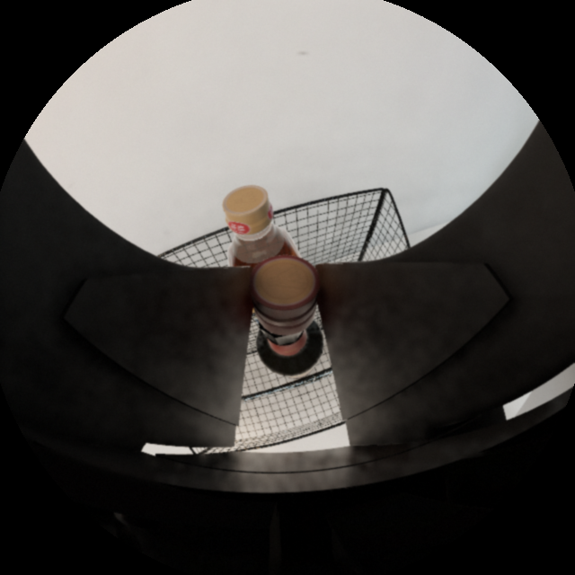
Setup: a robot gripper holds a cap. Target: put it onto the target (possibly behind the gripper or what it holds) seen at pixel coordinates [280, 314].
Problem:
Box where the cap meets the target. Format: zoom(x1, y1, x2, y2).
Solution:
zoom(230, 260, 330, 360)
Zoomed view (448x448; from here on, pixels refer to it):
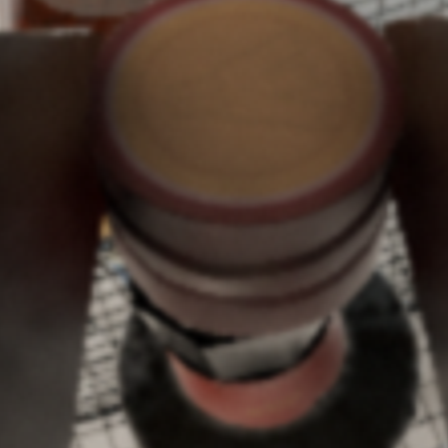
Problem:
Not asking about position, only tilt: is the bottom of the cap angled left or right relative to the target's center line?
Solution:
left
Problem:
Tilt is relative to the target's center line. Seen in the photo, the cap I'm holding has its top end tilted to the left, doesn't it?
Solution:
No
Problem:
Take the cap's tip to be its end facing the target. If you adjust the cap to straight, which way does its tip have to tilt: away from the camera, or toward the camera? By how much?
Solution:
Away from the camera, 10.6 degrees
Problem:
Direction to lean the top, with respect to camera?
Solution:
Toward the camera.
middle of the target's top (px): [225, 243]
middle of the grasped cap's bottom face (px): [249, 221]
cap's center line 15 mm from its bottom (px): [245, 145]
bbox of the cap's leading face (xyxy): [117, 118, 383, 342]
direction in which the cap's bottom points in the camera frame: [0.02, 0.62, 0.78]
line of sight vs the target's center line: 20.1°
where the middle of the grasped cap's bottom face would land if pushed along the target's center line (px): [253, 236]
